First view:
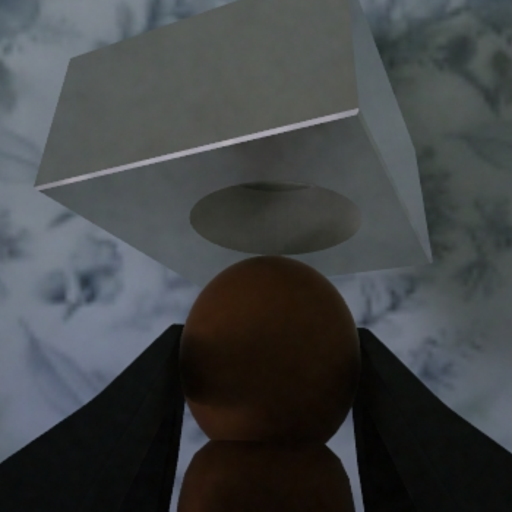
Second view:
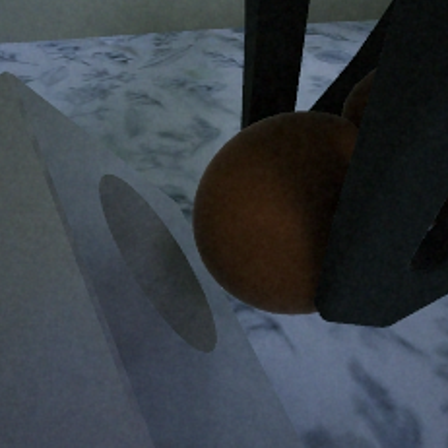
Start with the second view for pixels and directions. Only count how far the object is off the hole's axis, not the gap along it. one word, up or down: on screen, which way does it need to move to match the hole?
up
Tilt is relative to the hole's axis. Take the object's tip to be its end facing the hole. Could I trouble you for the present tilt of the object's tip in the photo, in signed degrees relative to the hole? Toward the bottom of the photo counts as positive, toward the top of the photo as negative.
-3°
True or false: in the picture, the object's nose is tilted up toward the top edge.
True
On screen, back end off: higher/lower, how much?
Lower, 3°
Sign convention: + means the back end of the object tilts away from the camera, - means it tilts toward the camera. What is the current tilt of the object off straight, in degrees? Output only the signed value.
+2
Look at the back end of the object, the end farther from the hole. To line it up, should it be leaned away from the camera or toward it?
Toward it
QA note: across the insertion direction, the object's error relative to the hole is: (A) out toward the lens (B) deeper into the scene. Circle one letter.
B
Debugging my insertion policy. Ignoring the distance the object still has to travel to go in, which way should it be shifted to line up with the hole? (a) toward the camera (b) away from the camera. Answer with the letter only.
a
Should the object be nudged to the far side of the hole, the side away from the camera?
No
